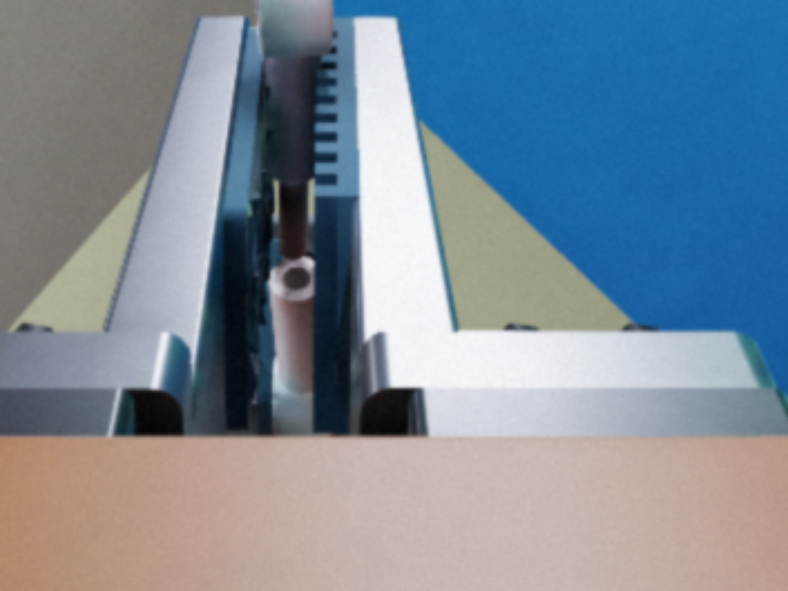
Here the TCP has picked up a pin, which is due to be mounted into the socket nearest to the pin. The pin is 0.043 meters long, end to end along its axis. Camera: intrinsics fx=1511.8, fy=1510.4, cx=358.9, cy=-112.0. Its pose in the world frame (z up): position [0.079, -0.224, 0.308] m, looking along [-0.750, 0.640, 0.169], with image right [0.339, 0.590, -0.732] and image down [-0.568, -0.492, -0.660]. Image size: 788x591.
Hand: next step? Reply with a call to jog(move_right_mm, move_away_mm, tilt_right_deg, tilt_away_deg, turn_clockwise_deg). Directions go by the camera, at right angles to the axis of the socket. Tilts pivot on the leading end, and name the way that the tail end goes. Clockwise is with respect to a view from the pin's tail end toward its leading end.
jog(0.4, -1.8, 0, -2, 0)

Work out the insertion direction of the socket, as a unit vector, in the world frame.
[-0.92, 0.00, -0.39]

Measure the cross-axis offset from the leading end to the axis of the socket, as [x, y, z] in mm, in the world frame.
[0.5, -1.2, -1.3]

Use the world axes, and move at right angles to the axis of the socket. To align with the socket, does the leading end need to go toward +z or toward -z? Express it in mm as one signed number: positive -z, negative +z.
1

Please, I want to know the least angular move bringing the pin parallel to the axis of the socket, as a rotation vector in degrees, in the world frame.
[0, 1, -1]

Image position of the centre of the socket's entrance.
(296, 279)

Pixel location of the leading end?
(293, 250)

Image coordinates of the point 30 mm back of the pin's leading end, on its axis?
(292, 61)

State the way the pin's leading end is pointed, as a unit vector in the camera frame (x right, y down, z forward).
[-0.02, 0.80, 0.60]

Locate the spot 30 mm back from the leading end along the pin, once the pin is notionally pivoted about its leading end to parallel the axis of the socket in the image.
(294, 68)

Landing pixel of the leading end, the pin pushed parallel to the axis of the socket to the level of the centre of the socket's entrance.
(293, 266)

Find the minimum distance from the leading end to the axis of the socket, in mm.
2 mm
